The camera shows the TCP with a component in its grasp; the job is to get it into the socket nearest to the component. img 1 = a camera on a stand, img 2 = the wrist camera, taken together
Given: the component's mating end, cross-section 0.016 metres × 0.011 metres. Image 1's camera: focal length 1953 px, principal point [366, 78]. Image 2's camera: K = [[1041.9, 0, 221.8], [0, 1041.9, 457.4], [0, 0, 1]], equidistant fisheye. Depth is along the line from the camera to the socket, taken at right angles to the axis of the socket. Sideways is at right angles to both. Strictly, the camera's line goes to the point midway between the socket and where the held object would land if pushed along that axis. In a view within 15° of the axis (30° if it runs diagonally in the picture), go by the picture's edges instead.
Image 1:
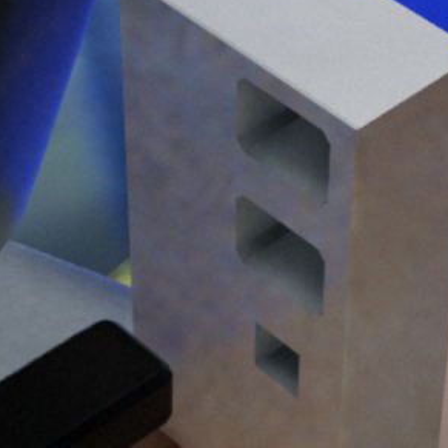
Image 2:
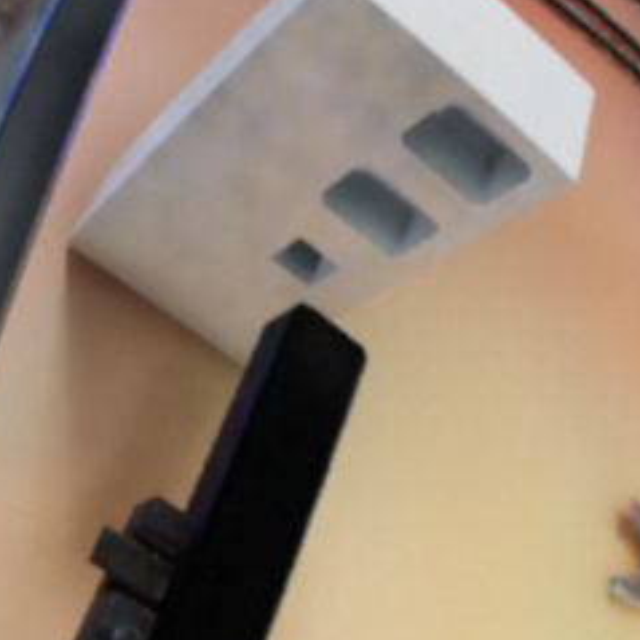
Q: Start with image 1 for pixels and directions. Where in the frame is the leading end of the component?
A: [143, 363]
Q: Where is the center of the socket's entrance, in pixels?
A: [279, 256]
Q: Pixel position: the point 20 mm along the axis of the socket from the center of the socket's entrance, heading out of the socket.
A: [180, 321]
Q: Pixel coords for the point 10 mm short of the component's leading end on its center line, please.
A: [90, 397]
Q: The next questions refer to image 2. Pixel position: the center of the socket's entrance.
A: [379, 213]
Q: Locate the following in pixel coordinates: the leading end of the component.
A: [320, 333]
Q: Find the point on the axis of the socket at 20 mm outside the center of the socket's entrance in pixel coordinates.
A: [348, 294]
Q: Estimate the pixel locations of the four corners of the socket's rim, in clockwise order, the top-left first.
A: [314, 197], [363, 162], [444, 229], [393, 260]
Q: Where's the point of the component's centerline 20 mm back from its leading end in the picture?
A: [282, 428]
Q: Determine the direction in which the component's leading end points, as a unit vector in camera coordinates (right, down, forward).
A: [0.34, -0.81, 0.48]
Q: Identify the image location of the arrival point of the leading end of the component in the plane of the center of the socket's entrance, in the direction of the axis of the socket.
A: [363, 221]
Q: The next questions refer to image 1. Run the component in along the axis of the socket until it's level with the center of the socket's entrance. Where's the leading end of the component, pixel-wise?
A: [277, 273]
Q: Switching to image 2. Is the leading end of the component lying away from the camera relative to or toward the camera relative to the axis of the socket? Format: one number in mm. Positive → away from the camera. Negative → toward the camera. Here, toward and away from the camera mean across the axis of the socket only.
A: +4
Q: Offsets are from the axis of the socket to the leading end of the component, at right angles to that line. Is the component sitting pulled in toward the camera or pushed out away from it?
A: Pushed out away from the camera, 4 mm.
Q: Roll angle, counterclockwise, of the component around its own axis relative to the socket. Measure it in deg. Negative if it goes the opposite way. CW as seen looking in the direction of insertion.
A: -1
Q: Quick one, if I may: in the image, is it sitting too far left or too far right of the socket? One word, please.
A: left
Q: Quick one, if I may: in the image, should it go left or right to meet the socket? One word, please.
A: right
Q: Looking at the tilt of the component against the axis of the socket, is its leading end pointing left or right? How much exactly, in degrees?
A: 0 deg
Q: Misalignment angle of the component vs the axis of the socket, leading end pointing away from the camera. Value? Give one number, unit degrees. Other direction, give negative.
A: +1
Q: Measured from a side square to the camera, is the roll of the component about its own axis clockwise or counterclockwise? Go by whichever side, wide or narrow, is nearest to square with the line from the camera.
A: clockwise
